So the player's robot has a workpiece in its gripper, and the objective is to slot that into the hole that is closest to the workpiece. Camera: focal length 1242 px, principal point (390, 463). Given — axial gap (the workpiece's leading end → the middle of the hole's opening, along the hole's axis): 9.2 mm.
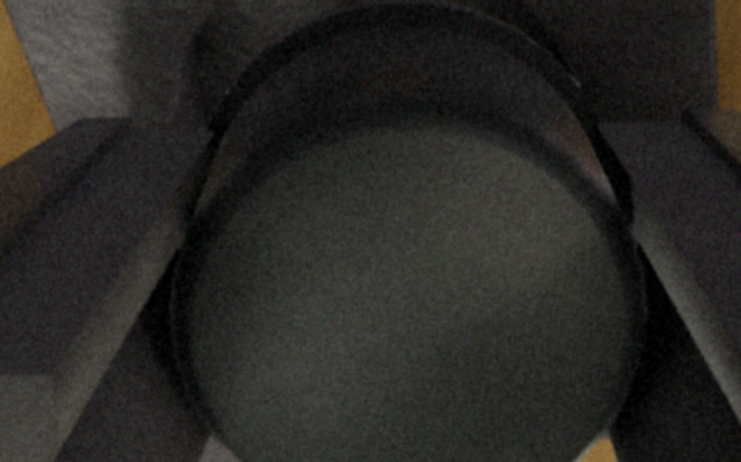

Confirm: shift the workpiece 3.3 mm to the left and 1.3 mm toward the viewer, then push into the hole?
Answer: No. Swing the workpiece's tail end 10° away from the viewer, pivoting on its leading end. Then make that move, and slide it straight in.
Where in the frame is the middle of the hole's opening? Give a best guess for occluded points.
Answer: (374, 154)
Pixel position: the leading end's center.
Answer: (404, 218)
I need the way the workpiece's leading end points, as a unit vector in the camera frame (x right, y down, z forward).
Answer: [0.00, -0.52, 0.85]
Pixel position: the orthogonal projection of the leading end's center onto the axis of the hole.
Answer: (368, 202)
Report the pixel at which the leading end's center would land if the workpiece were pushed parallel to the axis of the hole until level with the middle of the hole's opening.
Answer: (407, 169)
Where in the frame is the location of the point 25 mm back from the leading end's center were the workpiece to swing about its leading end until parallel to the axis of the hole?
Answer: (392, 389)
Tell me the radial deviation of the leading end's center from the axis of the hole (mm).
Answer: 3.6 mm
